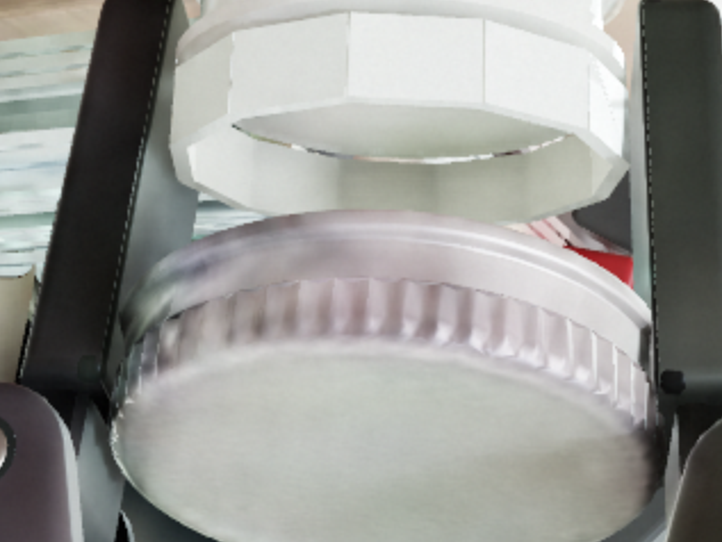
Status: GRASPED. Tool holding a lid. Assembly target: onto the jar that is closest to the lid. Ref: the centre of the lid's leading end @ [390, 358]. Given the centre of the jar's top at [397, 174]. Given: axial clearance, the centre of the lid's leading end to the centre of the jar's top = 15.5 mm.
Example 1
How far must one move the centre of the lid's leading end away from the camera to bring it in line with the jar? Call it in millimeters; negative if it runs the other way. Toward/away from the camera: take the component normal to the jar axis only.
0

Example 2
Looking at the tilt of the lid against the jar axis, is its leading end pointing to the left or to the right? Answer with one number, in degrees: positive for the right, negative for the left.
+1

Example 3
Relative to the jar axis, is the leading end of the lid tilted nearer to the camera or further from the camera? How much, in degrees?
further, 18°

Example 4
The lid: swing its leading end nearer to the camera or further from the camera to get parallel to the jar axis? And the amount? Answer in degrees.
nearer, 18°

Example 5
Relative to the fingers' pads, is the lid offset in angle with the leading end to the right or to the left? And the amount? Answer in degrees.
left, 1°

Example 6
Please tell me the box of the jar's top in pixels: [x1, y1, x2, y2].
[170, 97, 626, 232]

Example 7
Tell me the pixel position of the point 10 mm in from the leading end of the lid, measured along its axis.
[384, 474]

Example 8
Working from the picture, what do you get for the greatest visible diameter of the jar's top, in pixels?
457 px

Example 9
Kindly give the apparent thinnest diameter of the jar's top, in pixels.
133 px

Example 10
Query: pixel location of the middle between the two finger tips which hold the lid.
[417, 36]

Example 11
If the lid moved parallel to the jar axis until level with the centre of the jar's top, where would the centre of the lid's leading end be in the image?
[396, 174]

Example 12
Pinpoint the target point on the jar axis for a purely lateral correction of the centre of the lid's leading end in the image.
[392, 358]
